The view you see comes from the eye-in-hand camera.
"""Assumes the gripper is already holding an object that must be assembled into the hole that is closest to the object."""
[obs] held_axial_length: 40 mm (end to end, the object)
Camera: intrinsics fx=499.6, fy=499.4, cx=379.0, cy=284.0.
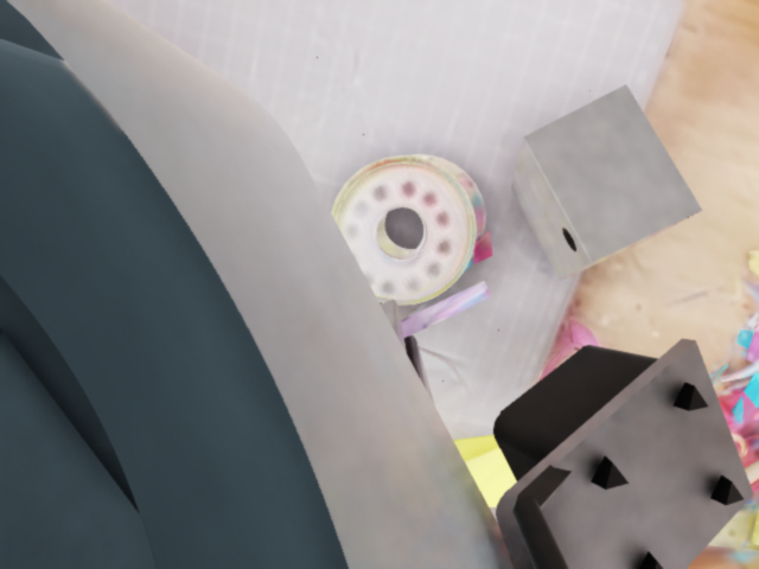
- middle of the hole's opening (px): (569, 239)
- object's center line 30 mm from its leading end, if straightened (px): (406, 327)
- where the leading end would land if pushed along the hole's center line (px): (570, 249)
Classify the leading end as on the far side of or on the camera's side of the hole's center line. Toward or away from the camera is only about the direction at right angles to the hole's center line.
far side
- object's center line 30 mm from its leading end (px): (406, 327)
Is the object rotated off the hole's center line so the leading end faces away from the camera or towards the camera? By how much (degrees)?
towards, 1°
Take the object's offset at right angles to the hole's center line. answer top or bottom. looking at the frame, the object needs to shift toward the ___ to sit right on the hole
top
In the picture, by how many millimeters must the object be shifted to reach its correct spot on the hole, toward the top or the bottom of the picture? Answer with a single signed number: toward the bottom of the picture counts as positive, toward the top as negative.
-3.0 mm
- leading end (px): (488, 288)
